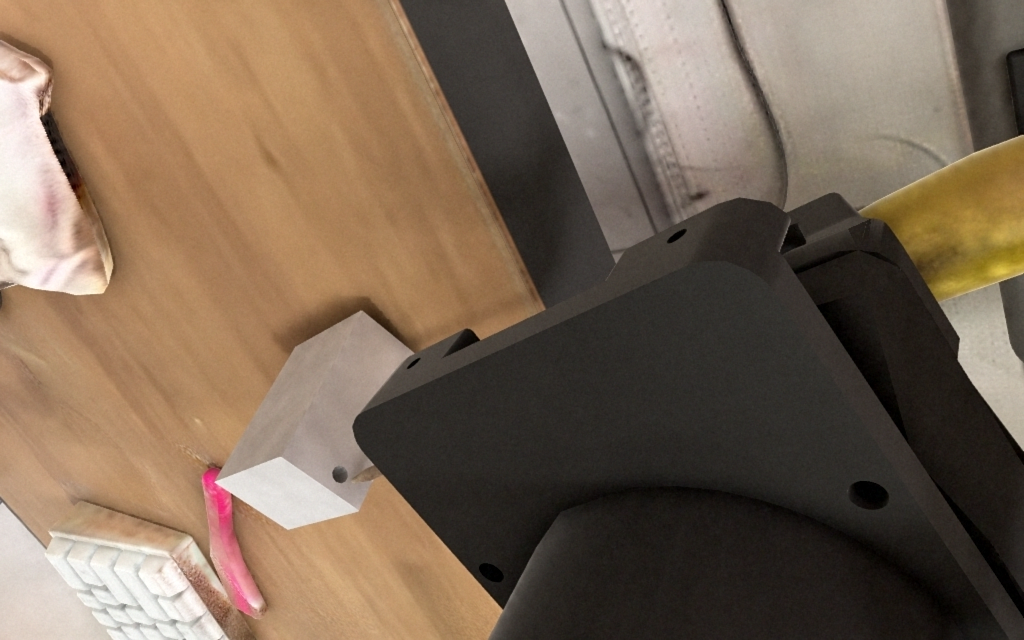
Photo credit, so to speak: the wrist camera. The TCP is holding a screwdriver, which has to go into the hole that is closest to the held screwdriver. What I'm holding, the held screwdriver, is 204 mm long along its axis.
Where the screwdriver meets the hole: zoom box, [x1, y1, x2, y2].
[290, 430, 390, 530]
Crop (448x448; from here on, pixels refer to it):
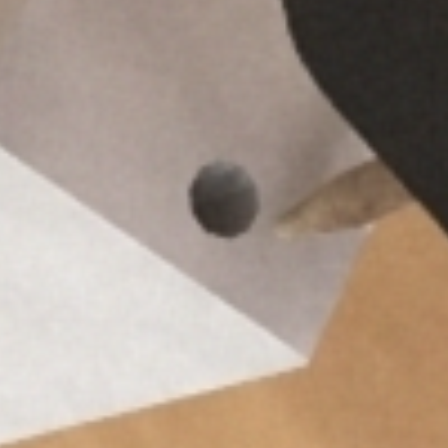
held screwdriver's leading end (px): x=283, y=228
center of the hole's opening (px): x=224, y=199
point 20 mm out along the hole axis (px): x=386, y=147
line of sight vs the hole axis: 32.6°
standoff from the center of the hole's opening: 0.0002 m
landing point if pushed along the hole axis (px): x=282, y=229
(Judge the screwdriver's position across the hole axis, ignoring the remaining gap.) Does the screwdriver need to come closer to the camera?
Yes.
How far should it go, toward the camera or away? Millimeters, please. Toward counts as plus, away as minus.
+3.8 mm
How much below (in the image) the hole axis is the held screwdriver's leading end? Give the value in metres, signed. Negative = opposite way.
0.0031
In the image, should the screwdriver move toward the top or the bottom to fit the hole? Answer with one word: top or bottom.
top
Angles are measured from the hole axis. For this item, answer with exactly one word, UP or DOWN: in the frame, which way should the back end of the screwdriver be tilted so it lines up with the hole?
DOWN
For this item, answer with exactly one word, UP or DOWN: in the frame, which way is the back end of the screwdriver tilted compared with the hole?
UP
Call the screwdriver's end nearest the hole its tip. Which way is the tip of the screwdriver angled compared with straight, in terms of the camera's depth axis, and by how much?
Toward the camera, 7.7°
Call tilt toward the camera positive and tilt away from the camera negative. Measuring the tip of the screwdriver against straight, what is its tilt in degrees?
+7.7°
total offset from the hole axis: 0.0049 m
